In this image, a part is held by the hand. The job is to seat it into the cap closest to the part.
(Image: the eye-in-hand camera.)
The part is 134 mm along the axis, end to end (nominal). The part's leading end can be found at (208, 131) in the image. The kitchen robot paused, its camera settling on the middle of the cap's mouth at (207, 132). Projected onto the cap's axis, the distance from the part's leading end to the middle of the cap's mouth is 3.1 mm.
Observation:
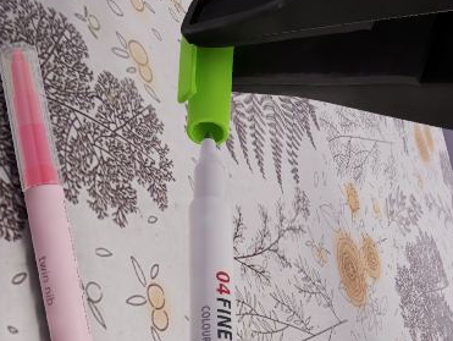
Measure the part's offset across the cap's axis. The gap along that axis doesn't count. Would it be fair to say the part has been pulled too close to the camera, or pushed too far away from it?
pulled
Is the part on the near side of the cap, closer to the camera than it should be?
Yes
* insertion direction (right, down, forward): [0.03, -0.88, 0.48]
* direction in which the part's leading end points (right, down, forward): [-0.04, -0.87, 0.49]
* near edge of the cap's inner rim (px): (208, 122)
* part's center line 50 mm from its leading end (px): (212, 308)
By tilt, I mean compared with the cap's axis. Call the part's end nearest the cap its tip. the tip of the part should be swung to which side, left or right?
right
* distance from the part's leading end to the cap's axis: 4.3 mm
